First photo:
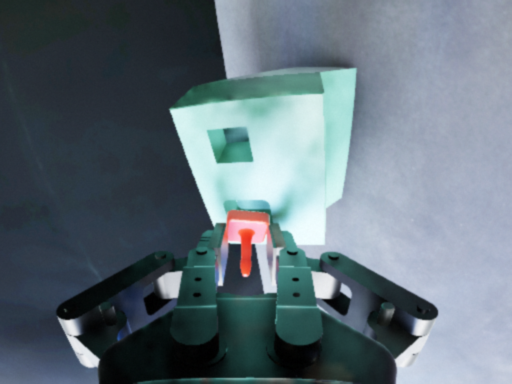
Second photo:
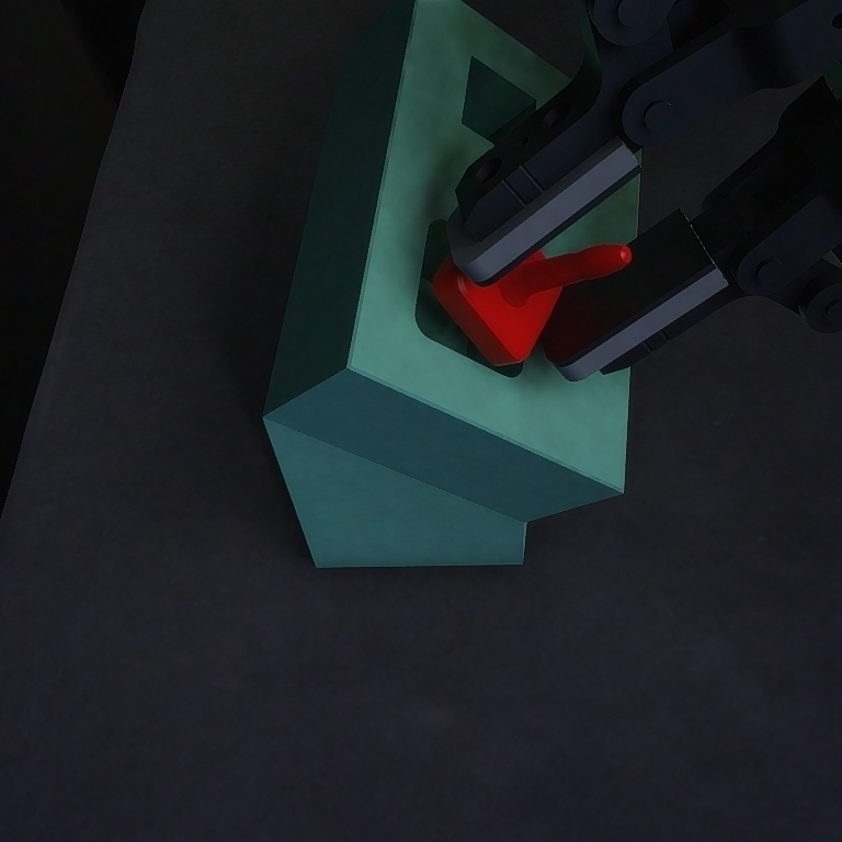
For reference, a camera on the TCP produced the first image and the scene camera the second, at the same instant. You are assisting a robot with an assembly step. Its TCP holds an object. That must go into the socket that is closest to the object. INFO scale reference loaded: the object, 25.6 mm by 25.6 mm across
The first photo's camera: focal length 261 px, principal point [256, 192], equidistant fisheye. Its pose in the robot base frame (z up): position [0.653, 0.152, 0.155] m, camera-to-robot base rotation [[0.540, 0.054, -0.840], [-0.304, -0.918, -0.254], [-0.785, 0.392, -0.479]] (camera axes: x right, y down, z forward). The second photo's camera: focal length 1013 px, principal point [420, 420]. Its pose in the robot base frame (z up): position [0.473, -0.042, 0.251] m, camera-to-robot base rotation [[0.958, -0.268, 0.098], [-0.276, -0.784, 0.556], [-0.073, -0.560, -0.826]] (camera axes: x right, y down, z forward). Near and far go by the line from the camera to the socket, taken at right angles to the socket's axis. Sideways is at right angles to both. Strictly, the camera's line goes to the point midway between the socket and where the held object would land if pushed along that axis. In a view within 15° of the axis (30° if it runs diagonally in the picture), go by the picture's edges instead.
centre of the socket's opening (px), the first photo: [249, 217]
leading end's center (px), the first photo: [246, 222]
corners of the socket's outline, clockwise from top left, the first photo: [221, 200], [268, 199], [274, 232], [232, 231]
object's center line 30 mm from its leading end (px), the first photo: [245, 265]
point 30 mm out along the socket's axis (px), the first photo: [239, 255]
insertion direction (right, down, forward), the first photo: [0.16, -0.66, 0.73]
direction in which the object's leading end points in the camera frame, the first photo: [0.00, -0.75, 0.66]
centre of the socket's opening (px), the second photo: [476, 298]
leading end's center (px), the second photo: [486, 289]
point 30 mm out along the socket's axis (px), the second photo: [574, 241]
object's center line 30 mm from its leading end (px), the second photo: [600, 261]
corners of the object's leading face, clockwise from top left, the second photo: [477, 204], [542, 290], [495, 374], [423, 287]
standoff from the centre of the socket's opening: 4 mm
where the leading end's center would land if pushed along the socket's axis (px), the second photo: [473, 297]
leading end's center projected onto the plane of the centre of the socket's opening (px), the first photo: [247, 217]
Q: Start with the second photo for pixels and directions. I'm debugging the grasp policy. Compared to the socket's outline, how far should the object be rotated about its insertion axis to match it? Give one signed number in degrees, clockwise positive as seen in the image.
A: -19°
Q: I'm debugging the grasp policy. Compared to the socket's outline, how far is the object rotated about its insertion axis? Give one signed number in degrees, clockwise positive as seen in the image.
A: 19°
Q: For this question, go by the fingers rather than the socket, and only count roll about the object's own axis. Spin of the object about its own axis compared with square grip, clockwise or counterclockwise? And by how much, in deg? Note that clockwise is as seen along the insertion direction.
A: clockwise, 7°
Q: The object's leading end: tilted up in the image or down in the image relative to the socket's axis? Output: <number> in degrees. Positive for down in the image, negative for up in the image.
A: -12
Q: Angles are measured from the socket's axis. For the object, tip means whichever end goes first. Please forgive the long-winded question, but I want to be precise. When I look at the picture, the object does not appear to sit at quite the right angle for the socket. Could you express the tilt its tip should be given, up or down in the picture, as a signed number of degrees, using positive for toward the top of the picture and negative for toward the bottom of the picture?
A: -12°
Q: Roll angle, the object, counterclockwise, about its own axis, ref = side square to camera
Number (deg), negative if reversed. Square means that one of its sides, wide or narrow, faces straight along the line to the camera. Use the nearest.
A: +35
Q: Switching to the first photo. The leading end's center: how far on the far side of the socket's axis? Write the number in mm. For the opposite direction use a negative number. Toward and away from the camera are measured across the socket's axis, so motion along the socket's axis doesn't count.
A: 0
